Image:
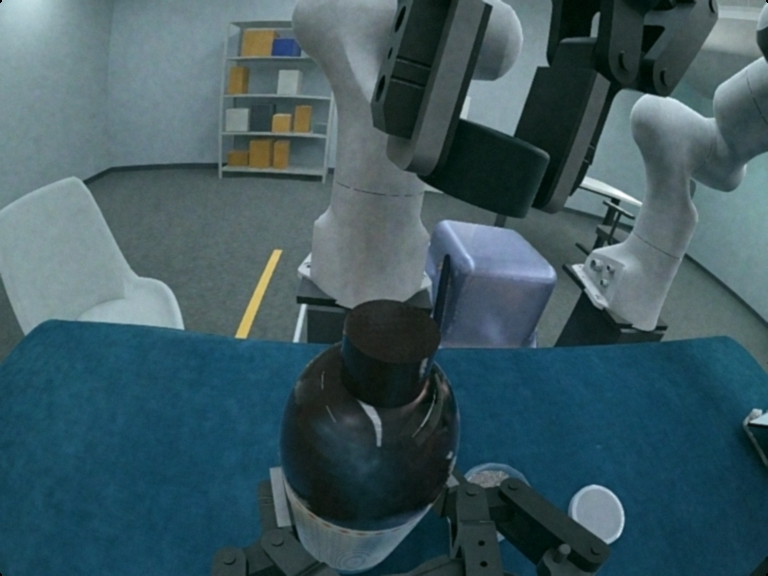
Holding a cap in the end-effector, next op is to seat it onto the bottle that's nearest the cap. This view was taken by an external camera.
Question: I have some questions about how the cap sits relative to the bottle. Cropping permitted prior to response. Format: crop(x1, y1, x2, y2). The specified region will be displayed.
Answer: crop(240, 30, 600, 390)
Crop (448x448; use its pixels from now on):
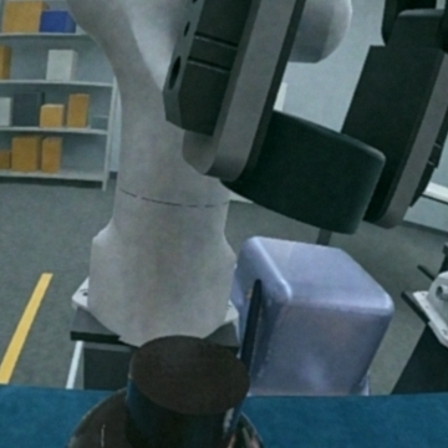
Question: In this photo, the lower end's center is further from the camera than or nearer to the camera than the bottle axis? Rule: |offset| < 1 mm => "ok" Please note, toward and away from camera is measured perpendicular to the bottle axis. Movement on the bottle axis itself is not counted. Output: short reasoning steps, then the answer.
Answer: Lower end at [288, 203], bottle at [190, 370]
Gap along the axis ≈ 32.7 mm
Pushed straight on, it lands at [250, 343]
Its miss has a component of 41.1 px further from the camera
Scale that way ≈ 2.76 px/mm
Offset = 41.1 / 2.76 = 14.9 mm
Answer: further
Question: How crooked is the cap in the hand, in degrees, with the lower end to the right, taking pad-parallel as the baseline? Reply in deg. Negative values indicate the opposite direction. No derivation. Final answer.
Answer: 0
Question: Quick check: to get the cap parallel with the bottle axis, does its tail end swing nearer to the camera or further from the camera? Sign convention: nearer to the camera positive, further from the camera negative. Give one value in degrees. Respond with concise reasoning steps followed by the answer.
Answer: Lower end at [288, 203]
10 mm back along its center line: [306, 154]
If it were straight, that would be at [300, 153]
The difference has a component of 0.3 px further from the camera
At about 0.64 px/mm, that's 0.3 / 0.64 = 0.5 mm
Its tail end leans asin(0.5 / 10) = 3° that way, so its lower end points nearer to the camera
Answer: +3
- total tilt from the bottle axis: 7°
